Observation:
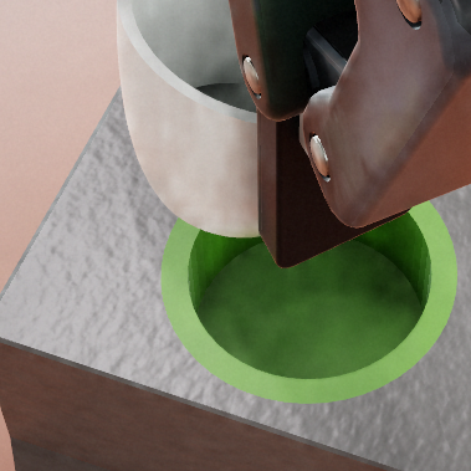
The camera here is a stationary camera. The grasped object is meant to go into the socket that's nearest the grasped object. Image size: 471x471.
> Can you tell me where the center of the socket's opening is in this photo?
x=311, y=270

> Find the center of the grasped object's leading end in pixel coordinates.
x=234, y=168

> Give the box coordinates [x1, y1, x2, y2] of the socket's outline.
[188, 170, 431, 379]

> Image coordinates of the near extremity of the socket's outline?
x=315, y=379

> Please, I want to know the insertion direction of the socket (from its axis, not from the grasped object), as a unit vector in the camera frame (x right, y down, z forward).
[-0.13, 0.56, 0.82]

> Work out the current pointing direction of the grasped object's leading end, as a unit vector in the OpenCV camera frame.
[-0.30, 0.62, 0.72]

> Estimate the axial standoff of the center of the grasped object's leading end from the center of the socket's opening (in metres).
0.0365

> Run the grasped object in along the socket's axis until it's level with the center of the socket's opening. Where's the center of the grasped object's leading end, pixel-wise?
x=241, y=285

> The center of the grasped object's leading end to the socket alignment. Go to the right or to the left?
Right

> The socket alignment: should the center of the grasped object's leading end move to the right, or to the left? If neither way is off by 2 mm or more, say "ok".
Right

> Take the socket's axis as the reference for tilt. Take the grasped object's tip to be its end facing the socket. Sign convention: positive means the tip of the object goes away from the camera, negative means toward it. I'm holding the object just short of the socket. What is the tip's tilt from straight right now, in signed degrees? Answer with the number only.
-5.0

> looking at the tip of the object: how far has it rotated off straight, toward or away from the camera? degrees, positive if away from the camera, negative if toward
-5.0°

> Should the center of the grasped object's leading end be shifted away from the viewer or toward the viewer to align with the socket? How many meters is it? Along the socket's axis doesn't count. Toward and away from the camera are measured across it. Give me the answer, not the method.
0.0025 m away

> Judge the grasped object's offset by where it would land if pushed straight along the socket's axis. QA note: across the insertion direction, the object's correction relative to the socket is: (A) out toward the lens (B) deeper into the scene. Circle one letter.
B

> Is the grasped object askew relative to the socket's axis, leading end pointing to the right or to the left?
Left

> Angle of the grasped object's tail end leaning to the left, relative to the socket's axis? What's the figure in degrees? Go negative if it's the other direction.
-10.9

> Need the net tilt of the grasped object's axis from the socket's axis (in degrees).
12.0
